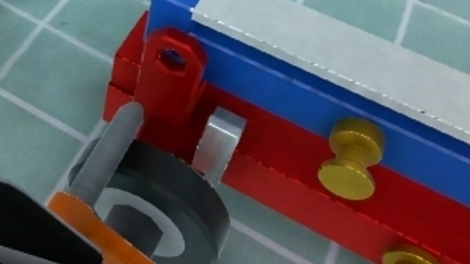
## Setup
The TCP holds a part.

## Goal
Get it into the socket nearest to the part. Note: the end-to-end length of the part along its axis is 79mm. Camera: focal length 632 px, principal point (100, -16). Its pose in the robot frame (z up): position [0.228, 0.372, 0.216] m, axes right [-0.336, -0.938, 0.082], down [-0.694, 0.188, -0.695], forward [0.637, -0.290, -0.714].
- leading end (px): (136, 106)
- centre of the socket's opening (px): (170, 62)
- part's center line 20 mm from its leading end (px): (105, 157)
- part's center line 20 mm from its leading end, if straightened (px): (104, 157)
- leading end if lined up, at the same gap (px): (152, 93)
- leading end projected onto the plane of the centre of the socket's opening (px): (155, 76)
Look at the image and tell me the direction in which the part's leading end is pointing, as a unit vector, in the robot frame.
[0.67, -0.74, -0.02]
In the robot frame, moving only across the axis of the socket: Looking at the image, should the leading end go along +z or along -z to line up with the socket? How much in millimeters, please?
9.5 mm +z
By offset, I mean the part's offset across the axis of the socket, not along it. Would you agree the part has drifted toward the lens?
No
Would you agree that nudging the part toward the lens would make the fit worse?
No
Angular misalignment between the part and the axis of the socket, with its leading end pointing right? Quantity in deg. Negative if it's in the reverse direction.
-1
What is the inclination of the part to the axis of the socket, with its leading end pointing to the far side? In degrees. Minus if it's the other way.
1
